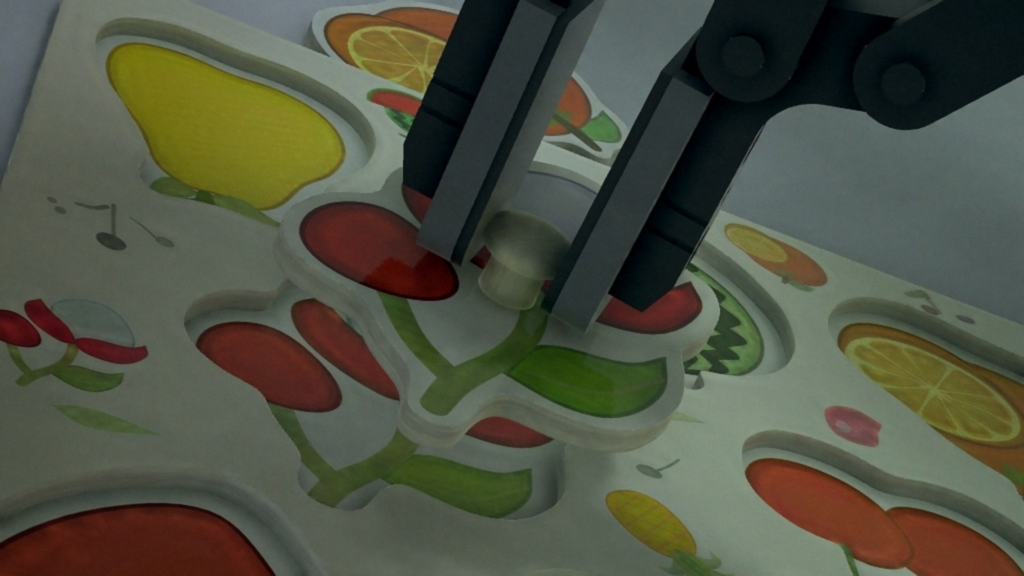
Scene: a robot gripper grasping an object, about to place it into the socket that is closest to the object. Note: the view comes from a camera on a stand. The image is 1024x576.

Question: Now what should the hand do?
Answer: Swing the object's tail end 4 degrees away from the camera, pivoting on its leading end. Move the object 8 mm left and 15 mm away from the camera. Then guide it straight in.
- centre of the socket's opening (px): [411, 387]
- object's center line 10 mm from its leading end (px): [541, 249]
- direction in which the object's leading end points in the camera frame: [-0.38, 0.79, 0.49]
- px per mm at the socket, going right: 7.0
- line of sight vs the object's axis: 60 degrees
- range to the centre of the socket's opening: 34.2 cm
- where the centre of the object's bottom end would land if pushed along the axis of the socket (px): [440, 457]
